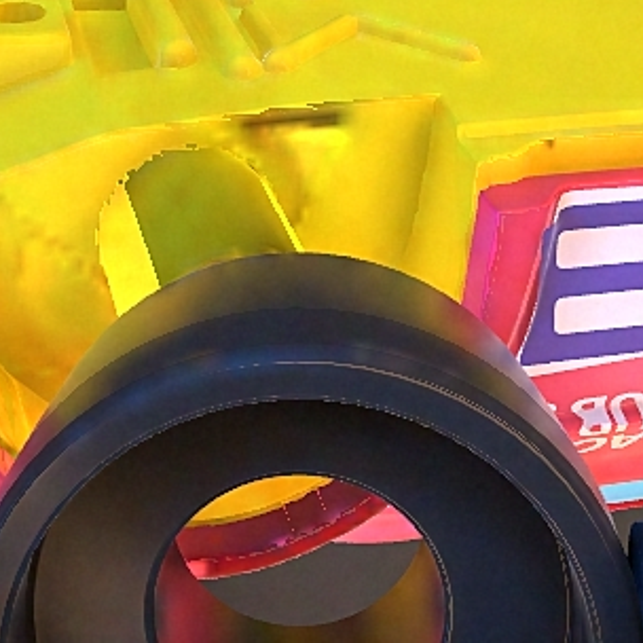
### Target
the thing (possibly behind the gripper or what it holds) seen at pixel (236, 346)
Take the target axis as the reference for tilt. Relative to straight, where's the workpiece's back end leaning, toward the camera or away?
It's leaning toward the camera.
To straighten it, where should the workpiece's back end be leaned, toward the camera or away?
It should be leaned away from the camera.
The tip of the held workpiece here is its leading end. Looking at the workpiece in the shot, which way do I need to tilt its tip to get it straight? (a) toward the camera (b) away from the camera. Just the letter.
a
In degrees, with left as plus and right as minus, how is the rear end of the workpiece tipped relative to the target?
+11°
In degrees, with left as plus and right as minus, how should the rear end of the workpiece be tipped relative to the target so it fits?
-11°
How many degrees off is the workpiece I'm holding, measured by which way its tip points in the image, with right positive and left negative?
11°
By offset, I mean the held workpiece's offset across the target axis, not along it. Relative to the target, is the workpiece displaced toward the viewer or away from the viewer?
Away from the viewer
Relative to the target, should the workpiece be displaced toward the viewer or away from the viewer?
Toward the viewer
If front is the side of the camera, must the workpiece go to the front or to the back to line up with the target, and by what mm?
To the front, 2.2 mm.
